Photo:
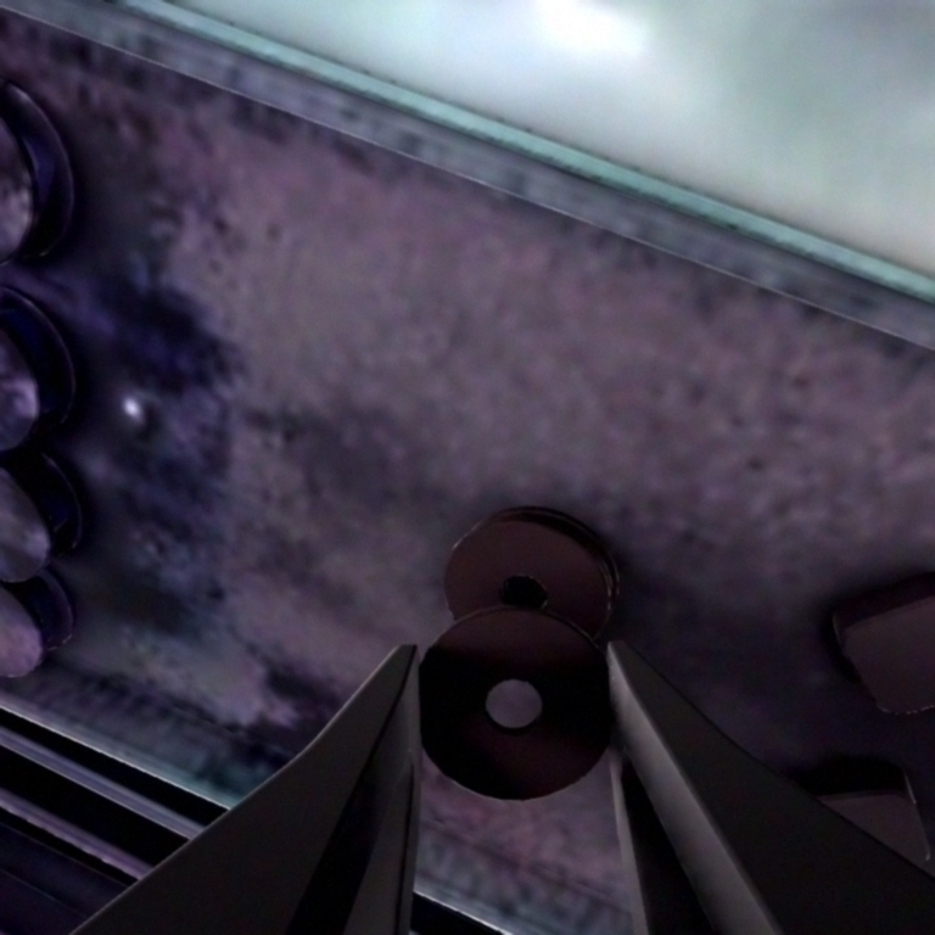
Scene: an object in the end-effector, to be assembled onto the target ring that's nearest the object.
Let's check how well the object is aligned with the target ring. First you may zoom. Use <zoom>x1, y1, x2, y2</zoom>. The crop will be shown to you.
<zoom>240, 430, 740, 930</zoom>
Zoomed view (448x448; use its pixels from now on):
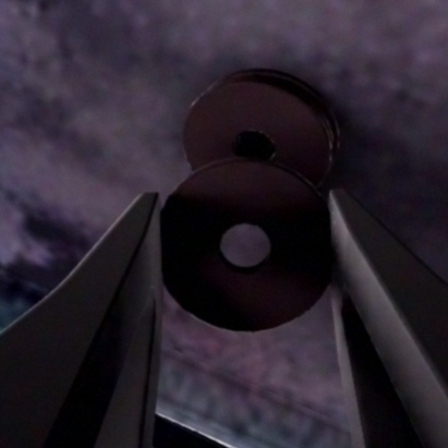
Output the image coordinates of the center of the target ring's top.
[254, 149]
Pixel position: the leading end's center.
[245, 242]
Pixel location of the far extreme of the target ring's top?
[238, 205]
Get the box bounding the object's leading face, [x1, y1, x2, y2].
[155, 155, 335, 326]
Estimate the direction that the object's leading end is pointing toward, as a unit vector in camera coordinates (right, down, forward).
[0.04, -0.14, 0.99]
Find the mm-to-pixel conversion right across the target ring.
5.2
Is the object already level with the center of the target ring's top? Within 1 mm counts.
No
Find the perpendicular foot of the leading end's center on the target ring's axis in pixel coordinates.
[227, 235]
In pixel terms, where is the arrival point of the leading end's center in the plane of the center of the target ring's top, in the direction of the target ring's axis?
[268, 155]
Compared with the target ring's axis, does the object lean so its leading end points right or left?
Left
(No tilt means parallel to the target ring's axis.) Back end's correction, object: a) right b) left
b
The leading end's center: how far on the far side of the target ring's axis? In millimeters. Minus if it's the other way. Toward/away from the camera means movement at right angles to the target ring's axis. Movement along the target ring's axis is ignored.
0
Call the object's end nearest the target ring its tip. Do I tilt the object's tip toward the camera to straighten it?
Yes.
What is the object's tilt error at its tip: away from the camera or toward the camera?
The tip is off by 20.0° away from the camera.
